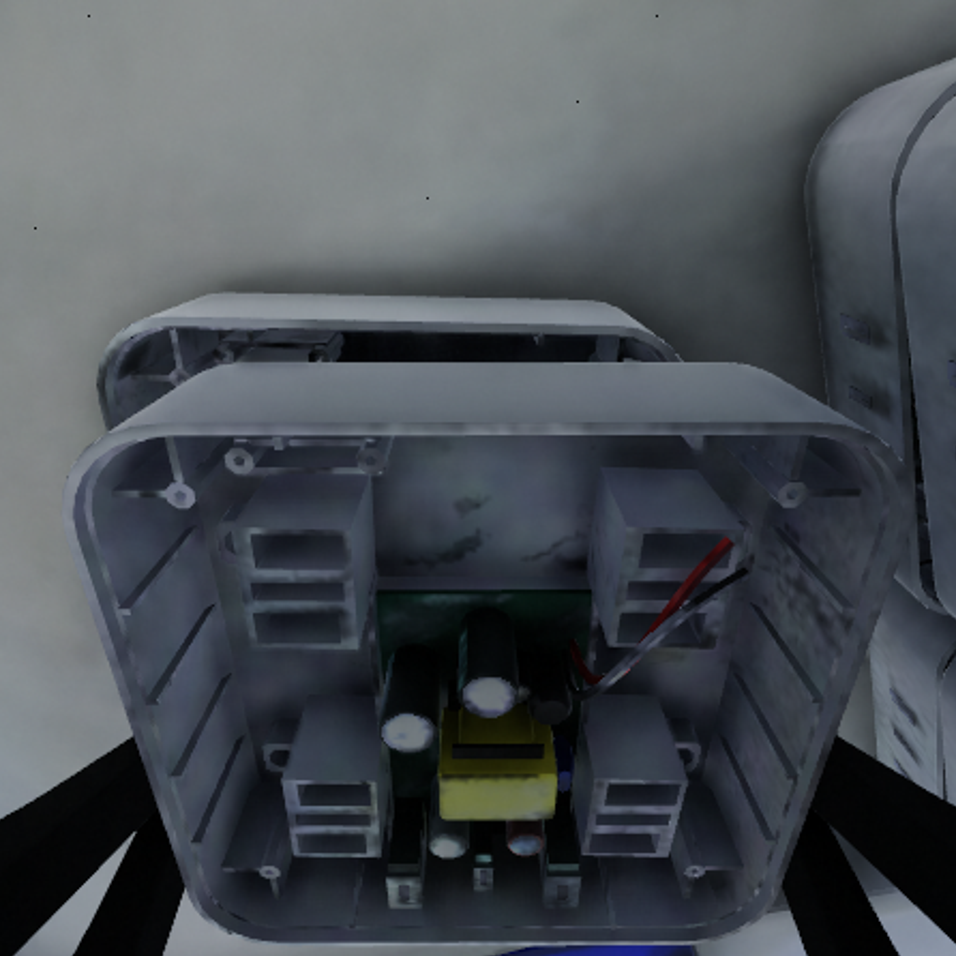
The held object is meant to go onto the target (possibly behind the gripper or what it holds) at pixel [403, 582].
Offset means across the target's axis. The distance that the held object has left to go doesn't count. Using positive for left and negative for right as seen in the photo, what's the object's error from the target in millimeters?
-14.3 mm

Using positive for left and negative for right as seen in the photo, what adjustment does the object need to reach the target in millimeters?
+14.3 mm

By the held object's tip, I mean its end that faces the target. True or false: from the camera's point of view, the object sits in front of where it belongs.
False

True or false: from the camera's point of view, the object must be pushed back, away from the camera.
False

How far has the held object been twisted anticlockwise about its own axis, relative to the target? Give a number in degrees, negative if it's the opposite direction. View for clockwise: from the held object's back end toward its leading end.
1.3

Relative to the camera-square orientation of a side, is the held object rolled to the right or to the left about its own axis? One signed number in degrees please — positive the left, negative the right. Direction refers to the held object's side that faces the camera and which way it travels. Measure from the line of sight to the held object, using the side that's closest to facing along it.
-1.5
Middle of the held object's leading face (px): (481, 629)
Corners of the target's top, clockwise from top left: (71, 311), (711, 324), (626, 765), (188, 762)
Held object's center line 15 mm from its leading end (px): (483, 697)
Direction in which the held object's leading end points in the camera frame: [0.00, -0.43, 0.90]
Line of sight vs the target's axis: 36.3°
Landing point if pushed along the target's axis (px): (480, 597)
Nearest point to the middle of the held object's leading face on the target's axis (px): (398, 614)
